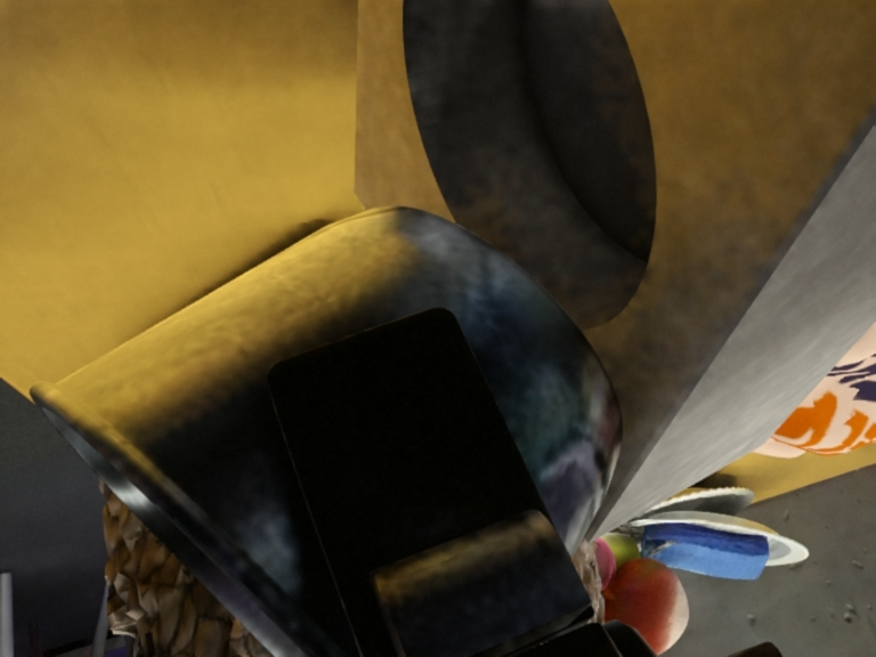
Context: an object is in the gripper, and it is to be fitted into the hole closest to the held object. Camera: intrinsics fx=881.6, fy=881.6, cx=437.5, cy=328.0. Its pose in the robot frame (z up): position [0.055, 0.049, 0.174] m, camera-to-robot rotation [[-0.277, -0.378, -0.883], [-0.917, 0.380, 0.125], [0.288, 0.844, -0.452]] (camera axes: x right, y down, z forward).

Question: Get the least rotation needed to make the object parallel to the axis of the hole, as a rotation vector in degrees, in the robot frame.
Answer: [-18, 9, -4]
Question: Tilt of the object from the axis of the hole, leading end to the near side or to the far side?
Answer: Far side
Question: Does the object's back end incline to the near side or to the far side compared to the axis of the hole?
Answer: Near side
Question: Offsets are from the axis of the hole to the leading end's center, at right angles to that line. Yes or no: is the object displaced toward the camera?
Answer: No
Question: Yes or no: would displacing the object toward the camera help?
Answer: Yes
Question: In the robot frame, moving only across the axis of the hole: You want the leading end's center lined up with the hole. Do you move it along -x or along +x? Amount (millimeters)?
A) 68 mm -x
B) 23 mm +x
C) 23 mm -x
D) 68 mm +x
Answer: B
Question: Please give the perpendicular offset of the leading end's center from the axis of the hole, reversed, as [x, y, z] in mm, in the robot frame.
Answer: [23.5, -5.3, -21.4]
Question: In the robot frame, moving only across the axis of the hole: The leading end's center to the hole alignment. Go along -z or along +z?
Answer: -z
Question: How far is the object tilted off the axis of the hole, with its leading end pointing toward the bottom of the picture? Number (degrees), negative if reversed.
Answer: -19.3
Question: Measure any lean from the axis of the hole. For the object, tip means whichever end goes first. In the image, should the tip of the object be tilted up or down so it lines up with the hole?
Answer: down
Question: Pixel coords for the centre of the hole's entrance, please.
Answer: [508, 126]
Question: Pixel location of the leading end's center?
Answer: [482, 340]
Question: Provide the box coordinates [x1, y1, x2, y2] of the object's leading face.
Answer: [357, 200, 628, 463]
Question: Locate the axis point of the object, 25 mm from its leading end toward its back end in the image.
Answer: [380, 446]
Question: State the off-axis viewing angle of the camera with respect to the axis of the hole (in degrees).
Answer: 61.1
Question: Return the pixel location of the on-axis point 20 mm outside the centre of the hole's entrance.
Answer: [396, 165]
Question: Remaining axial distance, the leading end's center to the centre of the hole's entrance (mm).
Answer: 13 mm
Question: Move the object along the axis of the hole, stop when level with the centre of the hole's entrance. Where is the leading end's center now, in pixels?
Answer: [548, 311]
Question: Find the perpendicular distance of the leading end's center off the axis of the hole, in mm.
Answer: 32
